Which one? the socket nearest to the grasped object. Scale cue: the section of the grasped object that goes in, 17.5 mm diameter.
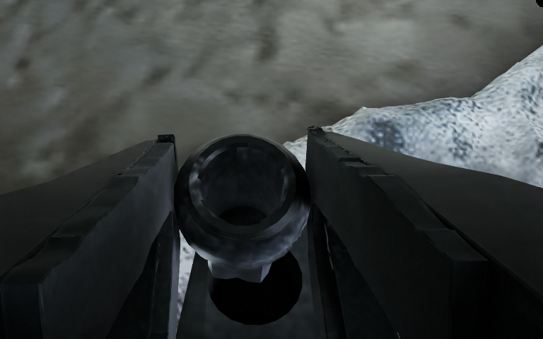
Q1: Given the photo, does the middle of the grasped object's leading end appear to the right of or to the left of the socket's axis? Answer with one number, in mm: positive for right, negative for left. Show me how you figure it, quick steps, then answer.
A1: Lower end at (242, 242), socket at (254, 279)
Gap along the axis ≈ 6.5 mm
Pushed straight in, it lands at (242, 257)
Its miss has a component of 13.1 px left
Scale that way ≈ 5.09 px/mm
Offset = 13.1 / 5.09 = 2.6 mm
Answer: -2.6
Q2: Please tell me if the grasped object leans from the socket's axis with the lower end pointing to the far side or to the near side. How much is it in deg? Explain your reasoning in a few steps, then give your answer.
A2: If it were straight, the grasped object would be seen about 28° from end-on
It's seen about 18° from end-on
Its back end leans 28 - 18 = 10° to the near side, so its lower end points to the far side
Answer: Far side, 10°
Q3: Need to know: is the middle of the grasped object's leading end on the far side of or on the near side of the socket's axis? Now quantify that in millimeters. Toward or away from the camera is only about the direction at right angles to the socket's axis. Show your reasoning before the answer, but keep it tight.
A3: Lower end at (242, 242), socket at (254, 279)
Gap along the axis ≈ 6.5 mm
Pushed straight in, it lands at (242, 257)
Its miss has a component of 21.8 px to the far side
Scale that way ≈ 4.64 px/mm
Offset = 21.8 / 4.64 = 4.7 mm
Answer: Far side, 4.7 mm
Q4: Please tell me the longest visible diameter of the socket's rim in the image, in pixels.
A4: 95 px
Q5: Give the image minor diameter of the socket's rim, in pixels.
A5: 87 px
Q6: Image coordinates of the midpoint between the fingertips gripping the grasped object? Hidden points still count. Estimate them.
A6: (241, 168)
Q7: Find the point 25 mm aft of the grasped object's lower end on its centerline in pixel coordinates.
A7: (242, 191)
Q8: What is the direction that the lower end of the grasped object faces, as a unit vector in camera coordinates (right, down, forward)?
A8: [-0.05, 0.42, 0.91]
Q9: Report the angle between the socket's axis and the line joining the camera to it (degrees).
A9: 25°
